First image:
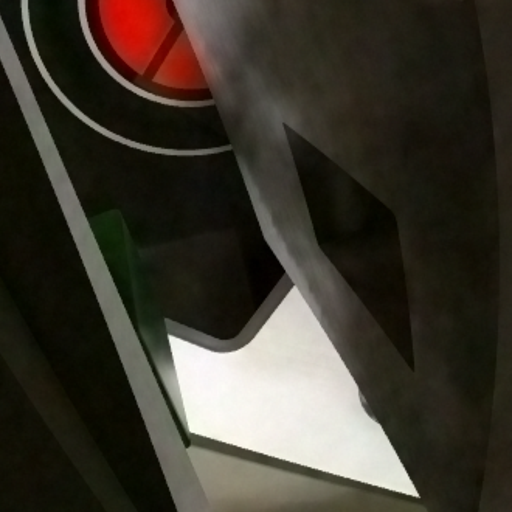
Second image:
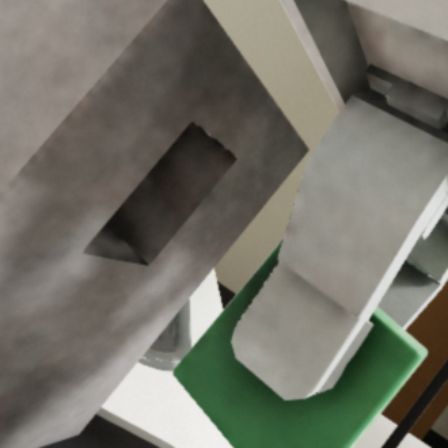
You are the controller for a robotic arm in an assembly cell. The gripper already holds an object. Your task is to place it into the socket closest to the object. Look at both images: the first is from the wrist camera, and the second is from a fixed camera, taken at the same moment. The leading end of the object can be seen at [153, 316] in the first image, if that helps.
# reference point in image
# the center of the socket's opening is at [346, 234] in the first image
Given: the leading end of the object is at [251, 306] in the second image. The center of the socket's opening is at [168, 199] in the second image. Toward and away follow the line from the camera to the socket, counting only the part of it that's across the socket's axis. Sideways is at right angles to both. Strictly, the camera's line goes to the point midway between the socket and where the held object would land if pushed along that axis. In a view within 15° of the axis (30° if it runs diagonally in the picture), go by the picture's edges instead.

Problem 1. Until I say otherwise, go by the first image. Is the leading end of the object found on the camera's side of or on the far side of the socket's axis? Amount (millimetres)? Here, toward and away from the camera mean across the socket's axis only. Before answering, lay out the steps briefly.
The first image: leading end at [153, 316], socket at [346, 234]
The second image: leading end at [251, 306], socket at [168, 199]
Let g be the gap along the axis, d the offset away from the first image's camera, and s the offset downward in the first image
s ≈ 0.2 mm
In the first image it looks 34.1 mm out along the axis: 0.97 g + 0.26 d = 34.1
In the second image it looks 5.5 mm across the axis (down is positive): 0.71 d - 0.7 s = 5.5
Solving: g = 33.0 mm, d = 7.9 mm
Answer: far side, 7.9 mm
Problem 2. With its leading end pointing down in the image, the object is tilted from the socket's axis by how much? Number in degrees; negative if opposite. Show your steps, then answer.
Leading end at [153, 316]
10 mm back along its center line: [97, 336]
If it were straight, that would be at [99, 340]
The difference has a component of 3.8 px up in the image
At about 5.91 px/mm, that's 3.8 / 5.91 = 0.6 mm
Its rear end leans asin(0.6 / 10) = 3° that way, so its leading end points down in the image
Answer: 3
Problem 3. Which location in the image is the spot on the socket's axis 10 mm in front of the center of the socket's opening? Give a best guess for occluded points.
[288, 258]
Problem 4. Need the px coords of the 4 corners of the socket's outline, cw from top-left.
[281, 120], [395, 214], [415, 375], [318, 246]
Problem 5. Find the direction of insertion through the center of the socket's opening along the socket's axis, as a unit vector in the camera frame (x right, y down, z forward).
[0.91, -0.38, -0.14]
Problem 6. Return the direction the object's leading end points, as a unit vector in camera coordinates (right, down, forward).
[0.94, -0.32, -0.12]
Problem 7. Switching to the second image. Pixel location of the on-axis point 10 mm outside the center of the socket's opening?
[195, 223]
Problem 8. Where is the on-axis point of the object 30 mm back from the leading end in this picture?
[345, 400]
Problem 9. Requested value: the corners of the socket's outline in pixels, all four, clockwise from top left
[193, 119], [238, 157], [149, 266], [80, 253]
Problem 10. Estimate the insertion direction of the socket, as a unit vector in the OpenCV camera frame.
[-0.75, -0.57, 0.32]
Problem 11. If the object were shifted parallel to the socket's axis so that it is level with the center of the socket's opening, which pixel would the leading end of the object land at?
[162, 223]
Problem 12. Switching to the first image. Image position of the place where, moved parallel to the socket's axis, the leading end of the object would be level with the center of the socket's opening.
[336, 240]
